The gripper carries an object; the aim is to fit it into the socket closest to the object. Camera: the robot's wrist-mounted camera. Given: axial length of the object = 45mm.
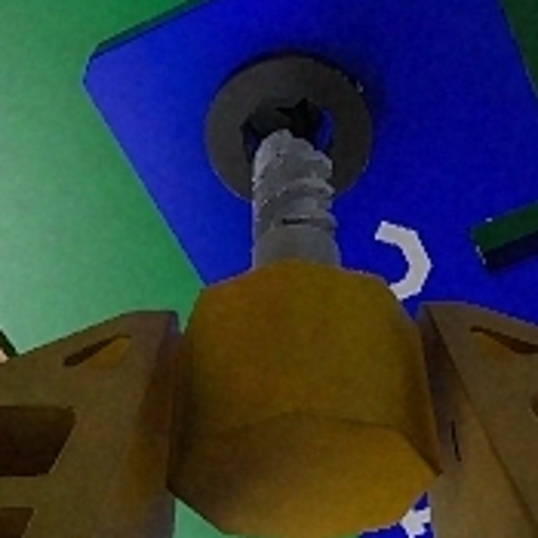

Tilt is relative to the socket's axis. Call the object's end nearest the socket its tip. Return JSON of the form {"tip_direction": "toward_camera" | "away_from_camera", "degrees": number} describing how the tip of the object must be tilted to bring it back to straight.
{"tip_direction": "away_from_camera", "degrees": 17.1}
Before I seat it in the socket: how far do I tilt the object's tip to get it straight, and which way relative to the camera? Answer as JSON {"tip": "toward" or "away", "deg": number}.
{"tip": "away", "deg": 17.1}
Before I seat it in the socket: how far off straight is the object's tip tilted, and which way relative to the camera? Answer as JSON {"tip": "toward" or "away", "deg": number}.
{"tip": "toward", "deg": 17.1}
